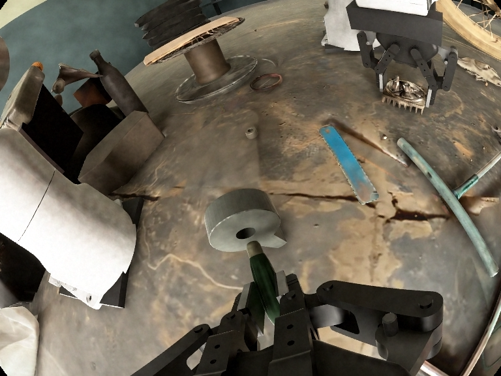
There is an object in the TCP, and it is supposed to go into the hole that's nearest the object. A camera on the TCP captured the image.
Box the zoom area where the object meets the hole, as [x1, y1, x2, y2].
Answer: [200, 210, 300, 310]
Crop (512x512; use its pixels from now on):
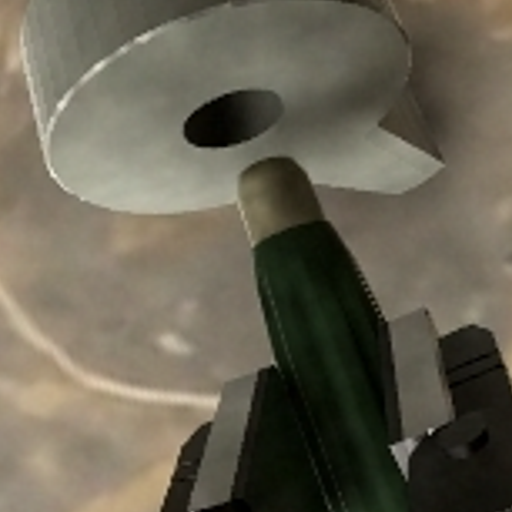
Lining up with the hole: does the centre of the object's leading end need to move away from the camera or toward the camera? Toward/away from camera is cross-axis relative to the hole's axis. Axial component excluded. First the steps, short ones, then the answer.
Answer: Leading end at [263, 163], hole at [233, 119]
Gap along the axis ≈ 7.6 mm
Pushed straight in, it lands at [248, 121]
Its miss has a component of 6.4 px away from the camera
Scale that way ≈ 3.22 px/mm
Offset = 6.4 / 3.22 = 2.0 mm
=> toward
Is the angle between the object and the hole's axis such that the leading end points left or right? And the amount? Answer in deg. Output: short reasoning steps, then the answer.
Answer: Leading end at [263, 163]
50 mm back along its center line: [384, 481]
If it were straight, that would be at [381, 478]
The difference has a component of 2.2 px right
At about 7.63 px/mm, that's 2.2 / 7.63 = 0.3 mm
Its rear end leans asin(0.3 / 50) = 0° that way
=> 0°
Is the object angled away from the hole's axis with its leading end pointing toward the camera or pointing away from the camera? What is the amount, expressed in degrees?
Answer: toward, 7°
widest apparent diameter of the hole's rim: 105 px
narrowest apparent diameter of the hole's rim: 52 px
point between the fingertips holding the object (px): [355, 424]
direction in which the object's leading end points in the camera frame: [-0.32, -0.77, 0.55]
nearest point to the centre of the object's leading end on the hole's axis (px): [248, 162]
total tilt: 7°
